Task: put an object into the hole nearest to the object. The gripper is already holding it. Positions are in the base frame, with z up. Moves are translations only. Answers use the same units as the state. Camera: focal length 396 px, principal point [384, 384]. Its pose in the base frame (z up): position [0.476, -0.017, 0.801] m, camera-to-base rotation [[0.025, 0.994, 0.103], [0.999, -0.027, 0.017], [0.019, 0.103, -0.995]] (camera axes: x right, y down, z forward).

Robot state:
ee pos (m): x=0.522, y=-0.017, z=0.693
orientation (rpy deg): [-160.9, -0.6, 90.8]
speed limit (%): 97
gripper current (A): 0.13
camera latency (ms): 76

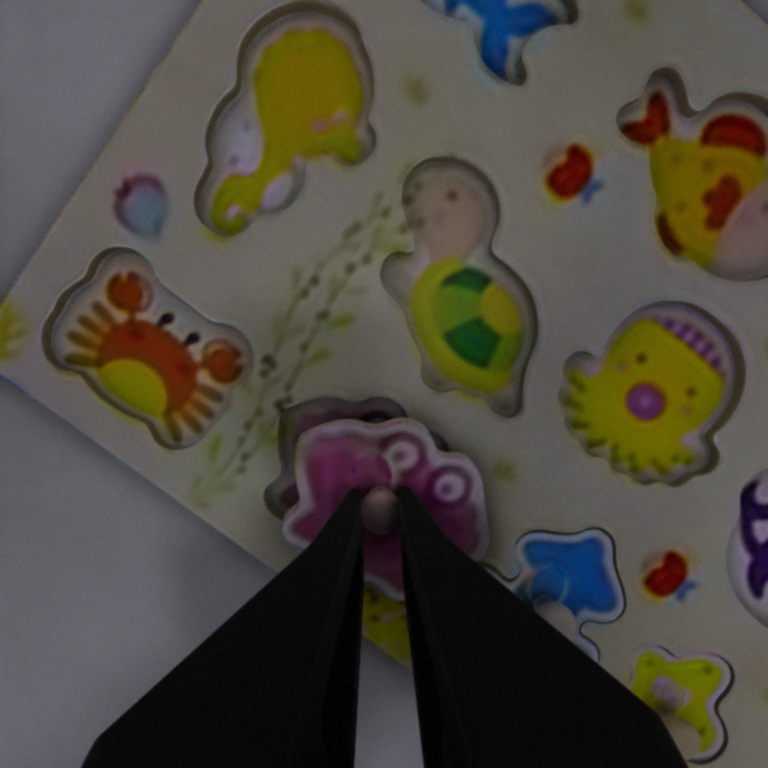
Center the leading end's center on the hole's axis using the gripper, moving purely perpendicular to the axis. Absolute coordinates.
x=0.518, y=-0.024, z=0.693
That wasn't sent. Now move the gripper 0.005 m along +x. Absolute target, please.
x=0.527, y=-0.017, z=0.693
